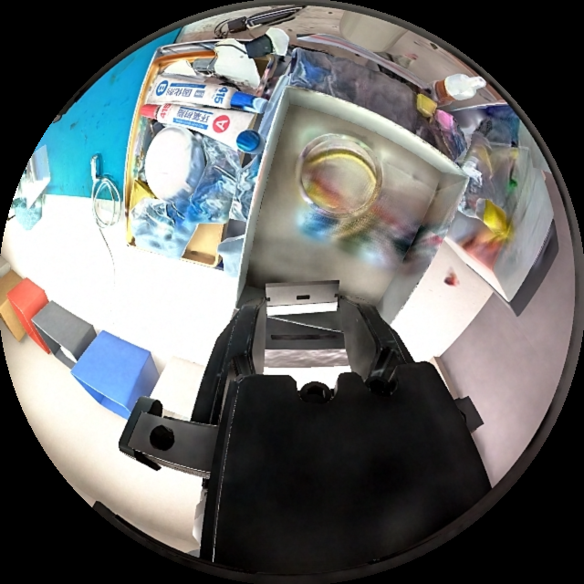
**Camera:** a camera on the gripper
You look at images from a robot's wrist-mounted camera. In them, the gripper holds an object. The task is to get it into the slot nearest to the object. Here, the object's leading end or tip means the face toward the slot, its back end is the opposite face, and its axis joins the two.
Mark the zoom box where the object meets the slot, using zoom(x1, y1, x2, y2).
zoom(240, 250, 360, 370)
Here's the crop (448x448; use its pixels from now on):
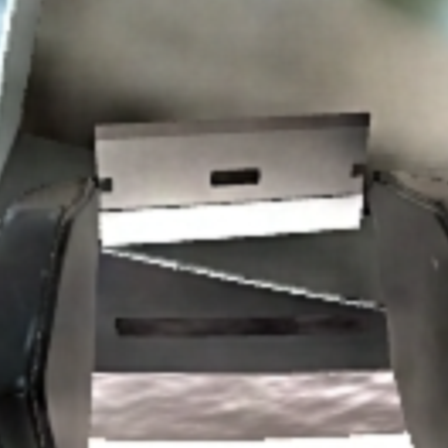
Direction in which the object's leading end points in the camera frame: [0.00, 0.87, 0.49]

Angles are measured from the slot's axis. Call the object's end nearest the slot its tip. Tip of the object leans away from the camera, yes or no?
No

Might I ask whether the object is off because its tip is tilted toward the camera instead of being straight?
Yes
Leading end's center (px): x=233, y=236
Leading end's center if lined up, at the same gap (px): x=247, y=244
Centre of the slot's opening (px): x=243, y=326
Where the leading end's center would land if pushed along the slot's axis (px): x=230, y=318

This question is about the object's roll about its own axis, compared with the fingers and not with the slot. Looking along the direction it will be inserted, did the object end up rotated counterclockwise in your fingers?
Yes

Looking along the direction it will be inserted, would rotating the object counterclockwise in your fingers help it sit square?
No

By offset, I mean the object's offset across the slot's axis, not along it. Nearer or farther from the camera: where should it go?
nearer
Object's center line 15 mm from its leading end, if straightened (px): x=235, y=152

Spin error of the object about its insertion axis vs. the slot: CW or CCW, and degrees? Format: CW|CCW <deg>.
CCW 7

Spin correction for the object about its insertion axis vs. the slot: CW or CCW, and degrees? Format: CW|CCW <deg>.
CW 7

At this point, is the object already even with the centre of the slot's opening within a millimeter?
No
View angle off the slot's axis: 42 degrees
